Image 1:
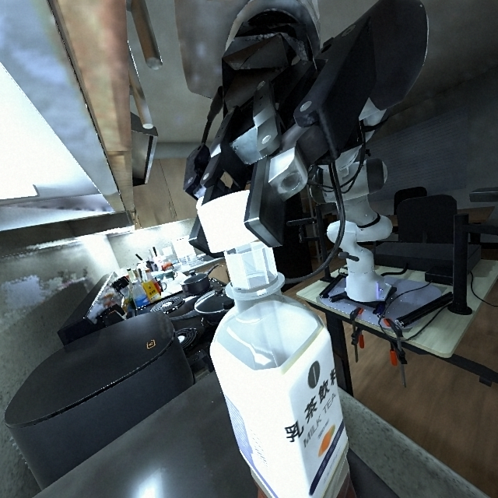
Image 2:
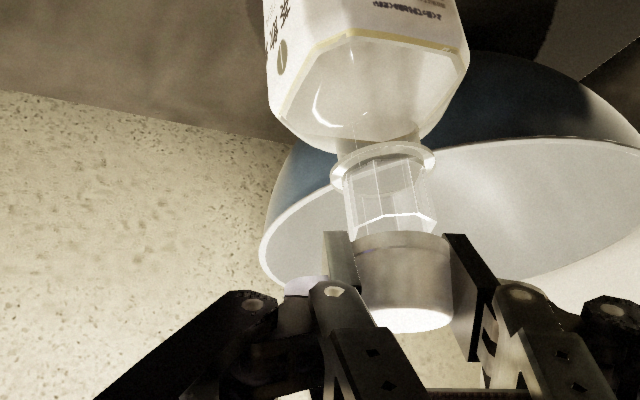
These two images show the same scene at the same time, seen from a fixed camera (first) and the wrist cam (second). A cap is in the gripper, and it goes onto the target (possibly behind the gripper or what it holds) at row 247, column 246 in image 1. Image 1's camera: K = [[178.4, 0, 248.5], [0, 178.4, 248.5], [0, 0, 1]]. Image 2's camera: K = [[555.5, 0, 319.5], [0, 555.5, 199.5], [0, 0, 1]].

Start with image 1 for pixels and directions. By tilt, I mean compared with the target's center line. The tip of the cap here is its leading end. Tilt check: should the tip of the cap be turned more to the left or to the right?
left
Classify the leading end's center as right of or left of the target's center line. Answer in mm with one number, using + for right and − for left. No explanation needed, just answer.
-1.9
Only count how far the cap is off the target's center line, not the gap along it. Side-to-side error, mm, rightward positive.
-1.9 mm
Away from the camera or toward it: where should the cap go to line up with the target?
Away from it
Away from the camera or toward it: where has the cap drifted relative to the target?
Toward it
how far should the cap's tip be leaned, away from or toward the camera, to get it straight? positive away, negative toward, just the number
+3°
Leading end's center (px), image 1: (241, 242)
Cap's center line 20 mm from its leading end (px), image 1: (228, 203)
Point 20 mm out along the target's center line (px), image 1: (237, 210)
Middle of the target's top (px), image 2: (392, 232)
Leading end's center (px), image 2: (395, 250)
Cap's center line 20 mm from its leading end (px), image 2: (399, 316)
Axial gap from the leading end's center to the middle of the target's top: 4.2 mm
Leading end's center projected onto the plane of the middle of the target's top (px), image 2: (393, 237)
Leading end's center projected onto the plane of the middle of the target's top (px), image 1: (243, 250)
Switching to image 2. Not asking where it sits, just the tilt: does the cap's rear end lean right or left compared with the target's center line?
Left
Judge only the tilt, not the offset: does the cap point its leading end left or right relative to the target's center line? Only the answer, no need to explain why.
Right
